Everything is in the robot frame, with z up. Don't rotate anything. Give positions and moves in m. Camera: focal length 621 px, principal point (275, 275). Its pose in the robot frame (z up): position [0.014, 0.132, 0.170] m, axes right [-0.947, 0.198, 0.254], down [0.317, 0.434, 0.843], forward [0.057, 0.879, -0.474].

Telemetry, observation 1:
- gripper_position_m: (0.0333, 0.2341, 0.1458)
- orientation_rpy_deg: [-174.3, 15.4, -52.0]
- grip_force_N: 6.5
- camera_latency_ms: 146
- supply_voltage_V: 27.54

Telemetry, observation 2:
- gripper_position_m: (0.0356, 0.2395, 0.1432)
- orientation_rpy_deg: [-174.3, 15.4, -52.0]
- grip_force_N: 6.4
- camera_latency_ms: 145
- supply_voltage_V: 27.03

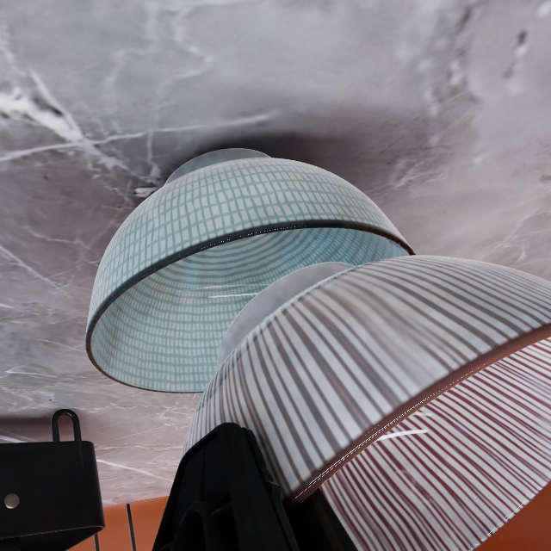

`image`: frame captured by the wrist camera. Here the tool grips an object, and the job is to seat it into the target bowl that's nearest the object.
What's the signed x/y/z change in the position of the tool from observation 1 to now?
(0.0023, 0.0054, -0.0026)
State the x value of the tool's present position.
0.0356
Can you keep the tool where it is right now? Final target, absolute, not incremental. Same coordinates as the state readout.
(0.0356, 0.2395, 0.1432)
